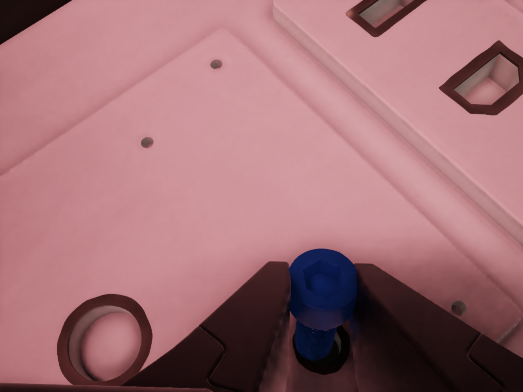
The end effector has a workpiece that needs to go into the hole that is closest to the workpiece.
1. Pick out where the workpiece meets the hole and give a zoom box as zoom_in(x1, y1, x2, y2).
zoom_in(240, 280, 350, 390)
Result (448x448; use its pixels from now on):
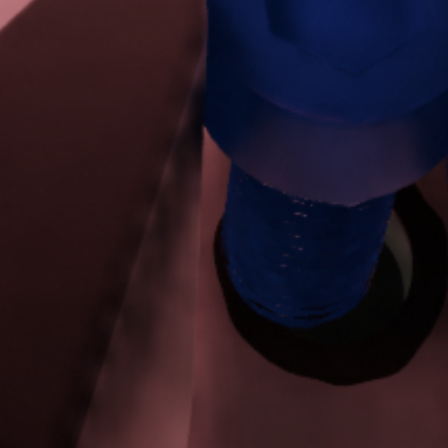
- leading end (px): (297, 253)
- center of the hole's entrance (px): (331, 260)
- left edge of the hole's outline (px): (249, 261)
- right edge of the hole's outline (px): (413, 259)
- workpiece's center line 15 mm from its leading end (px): (319, 127)
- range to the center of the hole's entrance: 13.1 cm
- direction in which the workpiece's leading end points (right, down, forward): [0.00, 0.61, 0.79]
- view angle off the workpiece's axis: 24°
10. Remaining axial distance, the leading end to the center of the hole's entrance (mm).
Can't tell exactly when looking along the axis: roughly 0 to 13 mm. A look from the side would settle it.
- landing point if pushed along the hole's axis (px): (297, 260)
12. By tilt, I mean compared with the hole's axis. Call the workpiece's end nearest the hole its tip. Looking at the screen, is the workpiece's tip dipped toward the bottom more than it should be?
Yes
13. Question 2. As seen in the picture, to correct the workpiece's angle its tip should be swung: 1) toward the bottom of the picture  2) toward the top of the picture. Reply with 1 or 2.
2
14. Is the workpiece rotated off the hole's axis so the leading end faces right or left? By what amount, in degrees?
4° left
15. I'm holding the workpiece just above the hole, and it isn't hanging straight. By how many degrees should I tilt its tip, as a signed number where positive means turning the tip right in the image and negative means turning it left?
4°
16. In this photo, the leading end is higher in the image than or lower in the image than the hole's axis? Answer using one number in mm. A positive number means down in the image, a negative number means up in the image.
0.0
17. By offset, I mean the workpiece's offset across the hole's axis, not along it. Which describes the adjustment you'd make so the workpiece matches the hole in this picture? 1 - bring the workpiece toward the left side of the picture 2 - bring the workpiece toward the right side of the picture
2
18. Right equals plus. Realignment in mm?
1.8 mm
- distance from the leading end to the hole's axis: 1.8 mm
